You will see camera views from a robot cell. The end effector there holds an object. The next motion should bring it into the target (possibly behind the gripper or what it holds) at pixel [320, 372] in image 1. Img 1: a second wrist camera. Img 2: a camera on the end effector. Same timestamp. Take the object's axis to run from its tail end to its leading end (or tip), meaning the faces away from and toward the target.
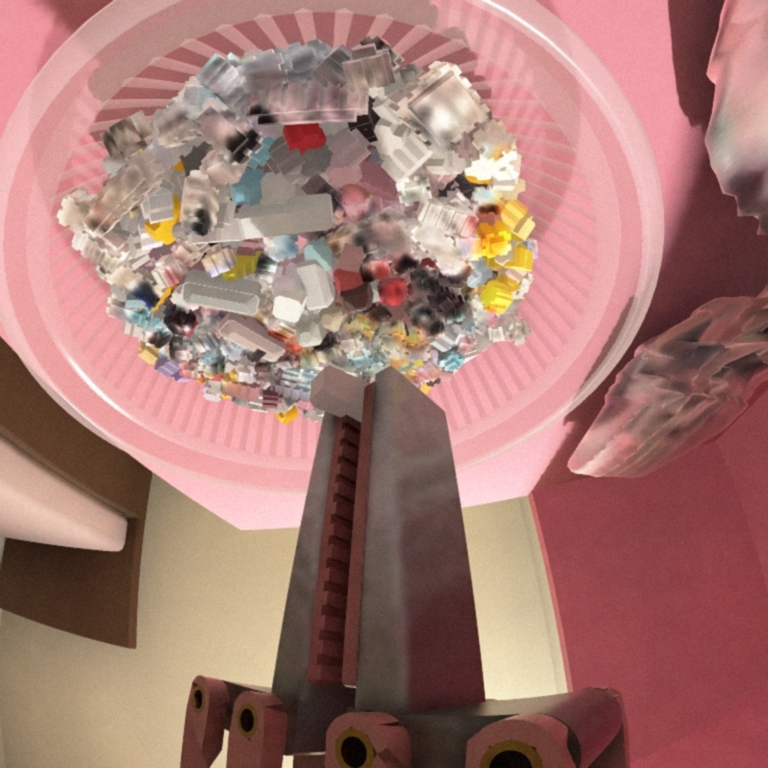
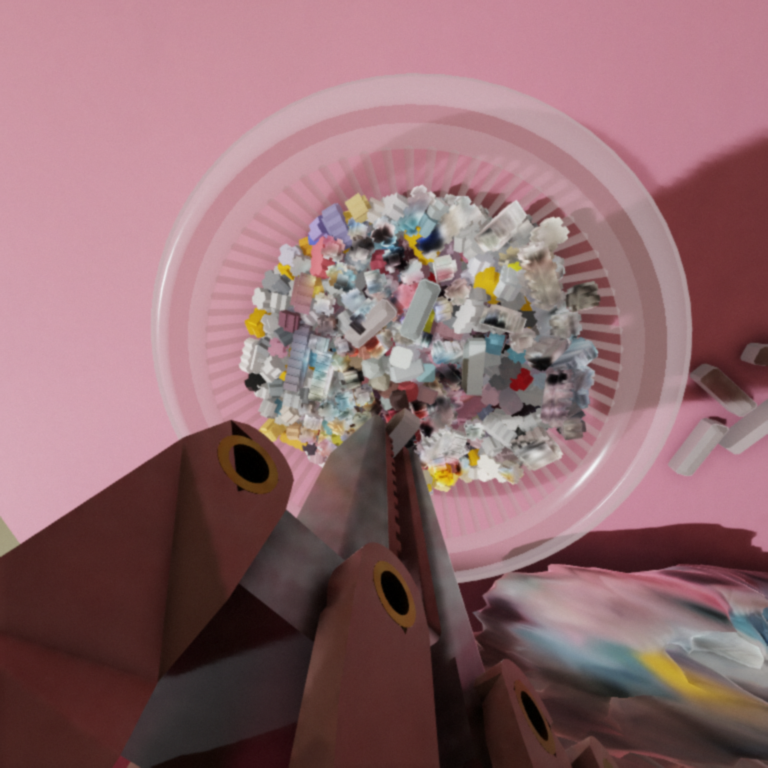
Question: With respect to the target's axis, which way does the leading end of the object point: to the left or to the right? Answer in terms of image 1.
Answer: right
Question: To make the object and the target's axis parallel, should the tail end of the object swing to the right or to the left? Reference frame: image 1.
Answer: right
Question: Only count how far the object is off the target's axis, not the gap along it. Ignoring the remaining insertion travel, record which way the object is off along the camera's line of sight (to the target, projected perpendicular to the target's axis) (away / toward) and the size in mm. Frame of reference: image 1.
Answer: Away, 0.8 mm
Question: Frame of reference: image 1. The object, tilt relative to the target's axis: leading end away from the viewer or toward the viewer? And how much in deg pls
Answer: away, 3 deg
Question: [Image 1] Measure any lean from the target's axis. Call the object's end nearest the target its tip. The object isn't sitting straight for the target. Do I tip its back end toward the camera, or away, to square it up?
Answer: Away
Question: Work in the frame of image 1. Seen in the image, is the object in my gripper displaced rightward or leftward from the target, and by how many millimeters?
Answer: Rightward, 8.0 mm
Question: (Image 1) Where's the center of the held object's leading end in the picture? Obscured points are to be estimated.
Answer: (357, 388)
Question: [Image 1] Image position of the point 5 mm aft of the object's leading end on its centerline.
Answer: (357, 407)
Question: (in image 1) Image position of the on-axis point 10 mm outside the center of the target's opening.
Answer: (320, 410)
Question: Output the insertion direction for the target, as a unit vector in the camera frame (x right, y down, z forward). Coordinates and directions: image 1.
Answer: [-0.10, -0.81, 0.59]
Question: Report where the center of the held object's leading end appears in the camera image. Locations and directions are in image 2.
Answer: (390, 434)
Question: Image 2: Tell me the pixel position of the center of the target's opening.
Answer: (395, 405)
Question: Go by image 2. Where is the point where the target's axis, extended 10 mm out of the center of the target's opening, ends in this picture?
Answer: (392, 420)
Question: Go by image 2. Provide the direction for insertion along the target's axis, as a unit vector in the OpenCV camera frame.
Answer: [0.12, -0.37, 0.92]
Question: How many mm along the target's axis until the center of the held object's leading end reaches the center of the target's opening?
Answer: 4.3 mm
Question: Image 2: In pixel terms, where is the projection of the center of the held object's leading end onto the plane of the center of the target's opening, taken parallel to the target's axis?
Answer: (392, 427)
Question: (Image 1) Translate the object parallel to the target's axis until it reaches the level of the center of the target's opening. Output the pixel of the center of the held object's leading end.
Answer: (356, 373)
